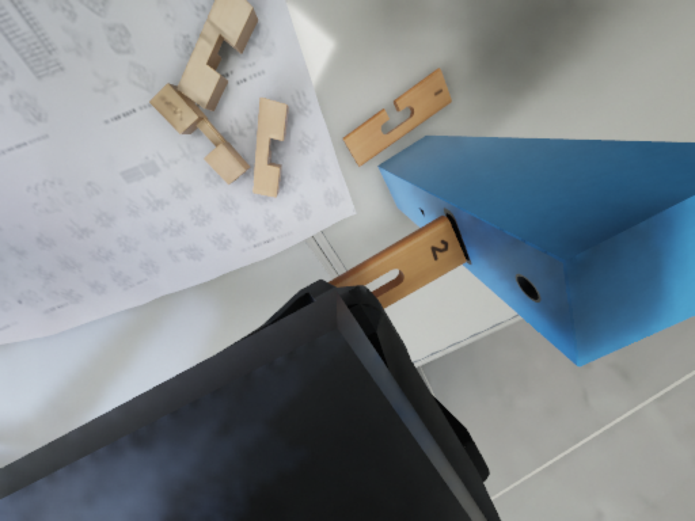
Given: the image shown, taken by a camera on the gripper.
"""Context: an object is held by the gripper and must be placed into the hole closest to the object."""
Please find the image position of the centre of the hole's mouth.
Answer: [457, 237]
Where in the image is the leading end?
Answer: [453, 239]
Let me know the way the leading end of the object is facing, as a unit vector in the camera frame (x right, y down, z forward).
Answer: [0.86, -0.51, -0.07]
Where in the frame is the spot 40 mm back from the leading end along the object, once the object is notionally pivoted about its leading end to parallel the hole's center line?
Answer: [383, 278]
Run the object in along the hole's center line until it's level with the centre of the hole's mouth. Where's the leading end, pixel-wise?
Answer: [457, 237]
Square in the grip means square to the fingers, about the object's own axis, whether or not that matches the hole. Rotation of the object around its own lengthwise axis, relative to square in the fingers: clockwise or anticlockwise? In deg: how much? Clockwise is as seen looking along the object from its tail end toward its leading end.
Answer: Anticlockwise, 1°
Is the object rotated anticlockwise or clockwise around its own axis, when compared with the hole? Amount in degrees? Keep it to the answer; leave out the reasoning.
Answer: Anticlockwise, 8°
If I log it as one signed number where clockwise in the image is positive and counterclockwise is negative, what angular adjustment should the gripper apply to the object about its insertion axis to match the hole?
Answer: 8°
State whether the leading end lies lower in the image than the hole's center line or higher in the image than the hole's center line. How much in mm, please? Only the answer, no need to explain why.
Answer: 0 mm
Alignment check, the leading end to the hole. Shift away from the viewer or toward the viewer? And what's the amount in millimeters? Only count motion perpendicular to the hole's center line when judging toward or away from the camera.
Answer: Unclear from this view: somewhere between 6 mm toward and 4 mm away. I'd look again from closer, or from another side.
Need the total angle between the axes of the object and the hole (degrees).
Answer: 4°
